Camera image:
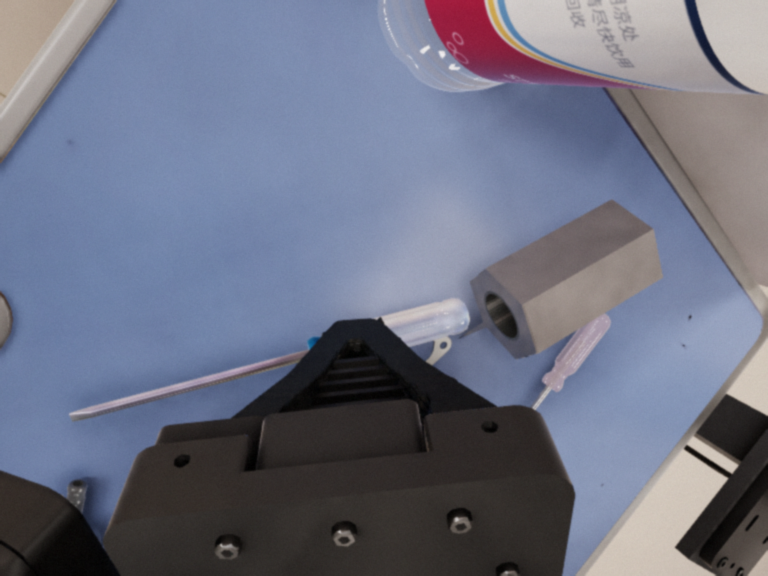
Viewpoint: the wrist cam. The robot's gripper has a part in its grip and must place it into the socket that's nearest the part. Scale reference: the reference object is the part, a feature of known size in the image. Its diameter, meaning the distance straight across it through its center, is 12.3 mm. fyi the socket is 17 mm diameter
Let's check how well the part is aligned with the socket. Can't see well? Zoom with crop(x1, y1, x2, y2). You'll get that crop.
crop(340, 200, 560, 420)
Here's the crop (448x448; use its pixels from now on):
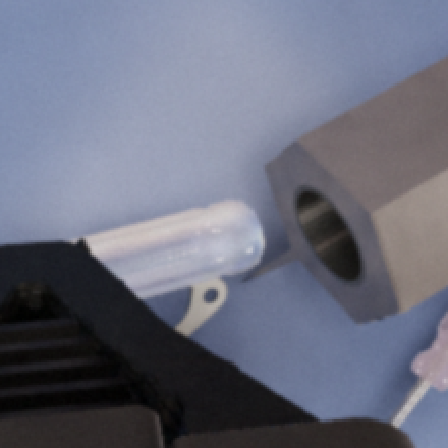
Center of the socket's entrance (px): (328, 236)
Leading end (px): (257, 229)
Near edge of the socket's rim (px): (346, 226)
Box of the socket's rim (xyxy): [297, 191, 361, 280]
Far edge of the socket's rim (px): (311, 244)
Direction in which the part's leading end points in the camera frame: [0.95, -0.23, 0.22]
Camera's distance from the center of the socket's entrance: 19.3 cm
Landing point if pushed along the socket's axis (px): (299, 205)
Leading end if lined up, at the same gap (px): (284, 261)
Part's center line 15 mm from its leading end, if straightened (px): (183, 271)
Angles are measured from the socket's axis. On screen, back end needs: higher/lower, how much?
Lower, 14°
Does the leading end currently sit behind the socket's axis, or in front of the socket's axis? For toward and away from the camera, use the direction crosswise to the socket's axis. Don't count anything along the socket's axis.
Behind
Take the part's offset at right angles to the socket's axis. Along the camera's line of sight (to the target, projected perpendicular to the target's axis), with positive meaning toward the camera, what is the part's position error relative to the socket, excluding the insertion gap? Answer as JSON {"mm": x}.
{"mm": -3.8}
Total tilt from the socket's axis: 14°
